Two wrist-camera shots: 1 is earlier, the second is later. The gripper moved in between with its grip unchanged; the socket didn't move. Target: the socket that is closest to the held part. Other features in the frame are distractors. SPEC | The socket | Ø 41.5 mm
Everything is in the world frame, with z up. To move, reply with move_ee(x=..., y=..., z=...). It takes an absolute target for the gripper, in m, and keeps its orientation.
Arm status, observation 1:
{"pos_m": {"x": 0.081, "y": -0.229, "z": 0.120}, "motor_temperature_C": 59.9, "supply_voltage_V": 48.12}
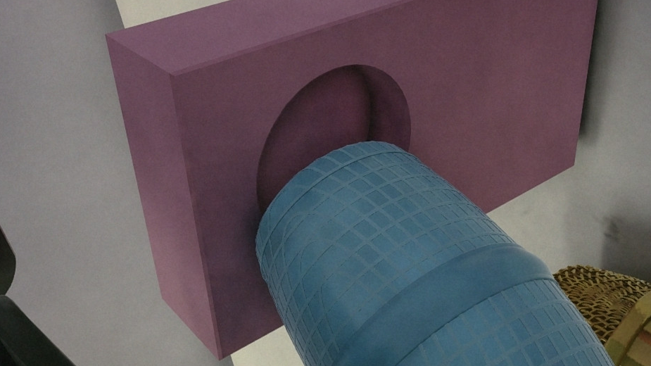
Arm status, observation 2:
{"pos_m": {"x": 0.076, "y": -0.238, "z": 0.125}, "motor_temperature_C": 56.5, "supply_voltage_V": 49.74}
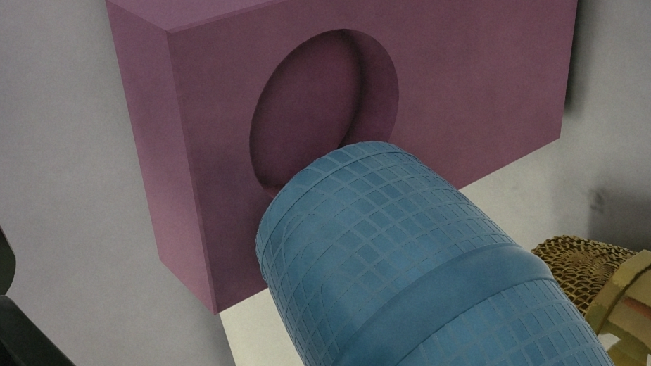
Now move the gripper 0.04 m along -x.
move_ee(x=0.036, y=-0.238, z=0.125)

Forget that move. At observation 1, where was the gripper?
{"x": 0.081, "y": -0.229, "z": 0.120}

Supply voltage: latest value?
49.74 V

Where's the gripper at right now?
{"x": 0.076, "y": -0.238, "z": 0.125}
